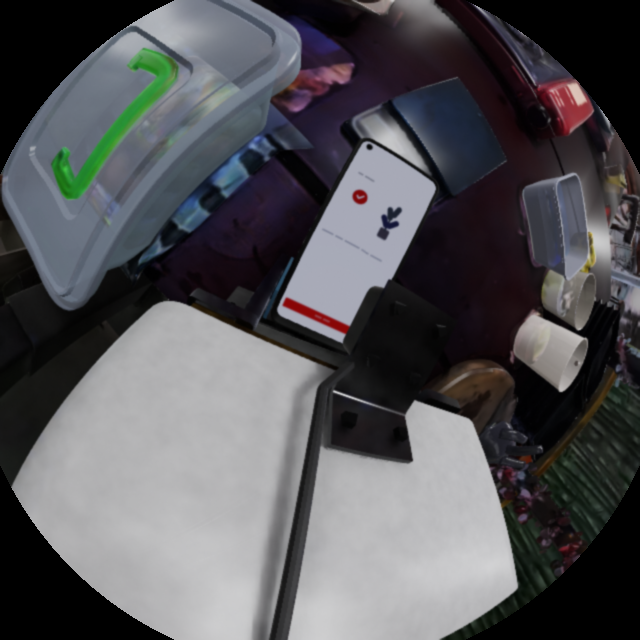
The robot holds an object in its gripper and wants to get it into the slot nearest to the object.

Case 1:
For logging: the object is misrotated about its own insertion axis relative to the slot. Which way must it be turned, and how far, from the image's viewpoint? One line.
counterclockwise 4 degrees

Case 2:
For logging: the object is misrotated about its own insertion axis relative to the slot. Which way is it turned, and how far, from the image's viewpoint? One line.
clockwise 4 degrees

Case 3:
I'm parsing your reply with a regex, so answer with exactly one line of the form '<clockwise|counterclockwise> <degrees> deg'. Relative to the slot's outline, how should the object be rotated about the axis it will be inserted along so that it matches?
counterclockwise 4 deg

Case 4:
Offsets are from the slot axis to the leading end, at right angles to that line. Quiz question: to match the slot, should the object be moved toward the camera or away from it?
Away from it

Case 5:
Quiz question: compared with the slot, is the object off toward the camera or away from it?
Toward it

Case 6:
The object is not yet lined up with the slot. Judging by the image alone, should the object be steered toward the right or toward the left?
Toward the left

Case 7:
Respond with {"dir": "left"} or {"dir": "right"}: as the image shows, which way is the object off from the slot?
{"dir": "right"}

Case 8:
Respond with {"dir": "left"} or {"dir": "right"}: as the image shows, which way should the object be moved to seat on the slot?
{"dir": "left"}

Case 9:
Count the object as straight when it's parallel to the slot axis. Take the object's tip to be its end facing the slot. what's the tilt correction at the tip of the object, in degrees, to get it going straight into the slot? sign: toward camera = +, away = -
-2°

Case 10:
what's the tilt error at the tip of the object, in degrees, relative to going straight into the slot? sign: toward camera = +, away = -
+2°

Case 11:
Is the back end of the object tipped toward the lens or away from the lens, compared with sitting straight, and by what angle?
Away from the lens, 2°
